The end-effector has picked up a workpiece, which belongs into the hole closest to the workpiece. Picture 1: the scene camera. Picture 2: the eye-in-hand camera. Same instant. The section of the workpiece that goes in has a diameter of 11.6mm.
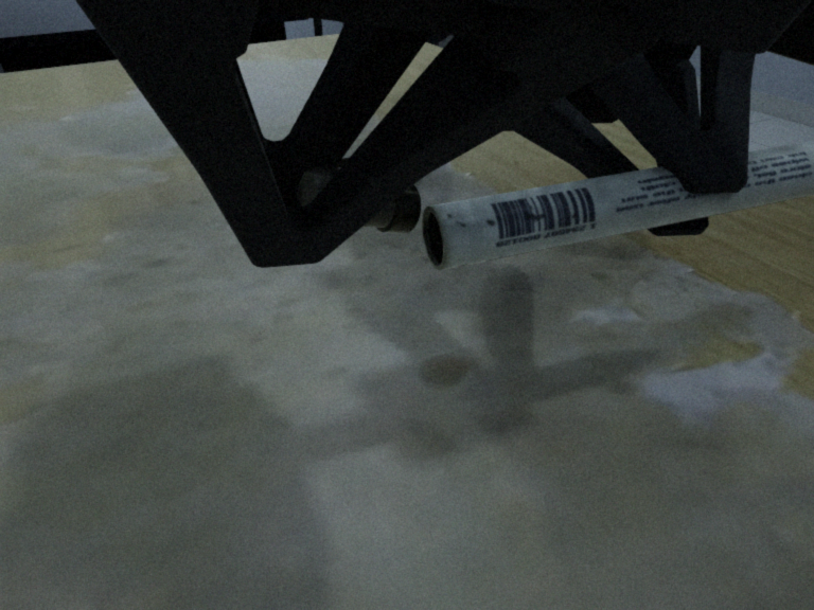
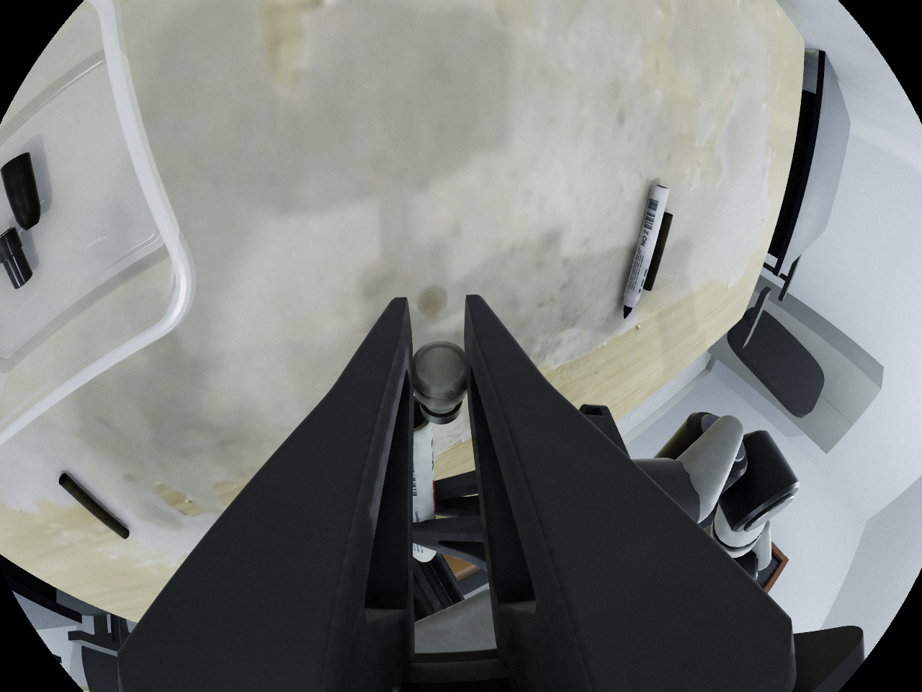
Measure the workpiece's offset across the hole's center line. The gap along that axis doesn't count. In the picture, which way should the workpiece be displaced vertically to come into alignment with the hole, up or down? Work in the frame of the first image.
Down
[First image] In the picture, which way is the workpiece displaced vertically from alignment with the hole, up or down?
Up
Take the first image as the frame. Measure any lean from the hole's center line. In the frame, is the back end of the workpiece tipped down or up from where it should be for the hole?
up
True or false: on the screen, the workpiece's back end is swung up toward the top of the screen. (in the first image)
True
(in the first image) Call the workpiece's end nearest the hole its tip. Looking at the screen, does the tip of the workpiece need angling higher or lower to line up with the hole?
Higher
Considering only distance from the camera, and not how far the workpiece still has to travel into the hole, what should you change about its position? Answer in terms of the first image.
Move it closer to the camera
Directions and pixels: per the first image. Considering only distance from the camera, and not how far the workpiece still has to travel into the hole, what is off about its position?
It is too far from the camera
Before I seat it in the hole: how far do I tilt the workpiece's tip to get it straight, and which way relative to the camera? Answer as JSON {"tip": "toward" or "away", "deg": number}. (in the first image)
{"tip": "toward", "deg": 18}
